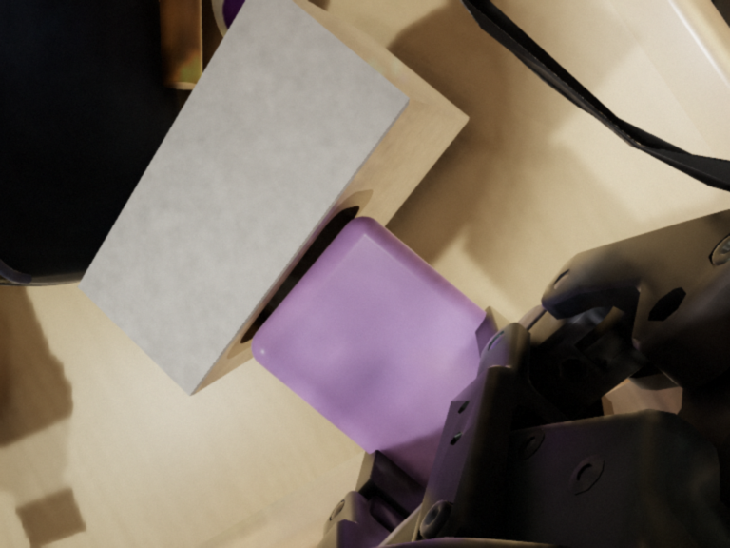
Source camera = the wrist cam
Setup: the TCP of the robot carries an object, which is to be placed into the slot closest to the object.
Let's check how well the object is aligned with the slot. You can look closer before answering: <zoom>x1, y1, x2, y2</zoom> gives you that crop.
<zoom>110, 70, 540, 500</zoom>
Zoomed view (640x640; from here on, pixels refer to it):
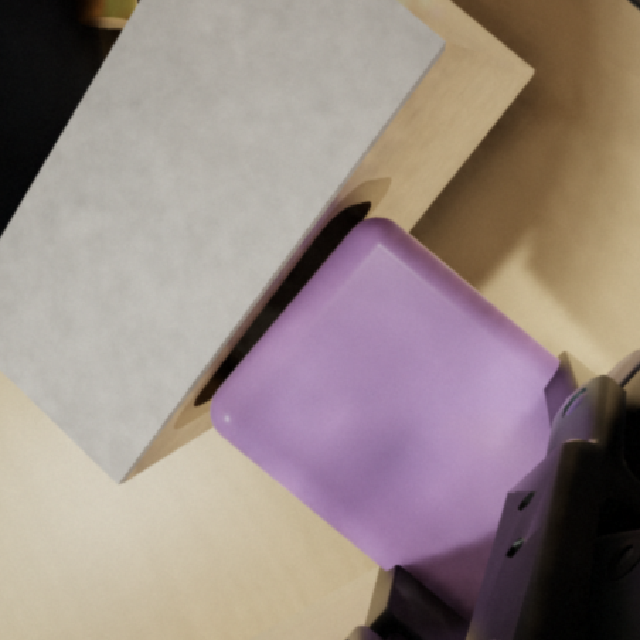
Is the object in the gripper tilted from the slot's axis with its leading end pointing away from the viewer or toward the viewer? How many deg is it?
10° toward
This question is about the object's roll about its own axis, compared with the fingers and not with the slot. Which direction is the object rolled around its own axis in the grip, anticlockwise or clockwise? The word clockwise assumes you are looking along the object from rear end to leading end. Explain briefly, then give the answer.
Across its leading end, its midline runs from (206, 403) to (365, 214)
Square in the fingers, that would run from (212, 398) to (364, 214)
So it's rolled about 13° clockwise
=> Clockwise
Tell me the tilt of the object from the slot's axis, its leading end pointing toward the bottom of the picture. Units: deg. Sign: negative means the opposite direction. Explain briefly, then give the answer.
Leading end at (286, 308)
50 mm back along its center line: (491, 479)
If it were straight, that would be at (490, 493)
The difference has a component of 12.0 px toward the top of the picture
At about 5.48 px/mm, that's 12.0 / 5.48 = 2.2 mm
Its rear end leans asin(2.2 / 50) = 3° that way, so its leading end points toward the bottom of the picture
=> 3
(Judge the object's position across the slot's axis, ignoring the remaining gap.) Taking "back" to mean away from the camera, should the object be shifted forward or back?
back
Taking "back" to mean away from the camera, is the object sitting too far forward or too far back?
too far forward
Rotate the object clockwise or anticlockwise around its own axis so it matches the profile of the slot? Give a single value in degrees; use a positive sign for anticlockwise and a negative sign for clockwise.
22
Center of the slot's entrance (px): (282, 306)
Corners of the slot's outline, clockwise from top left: (337, 208), (379, 198), (237, 384), (183, 414)
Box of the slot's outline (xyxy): [183, 198, 379, 414]
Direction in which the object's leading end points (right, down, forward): [-0.77, -0.64, -0.04]
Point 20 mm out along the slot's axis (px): (357, 374)
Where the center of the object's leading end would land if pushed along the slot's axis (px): (275, 298)
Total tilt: 10°
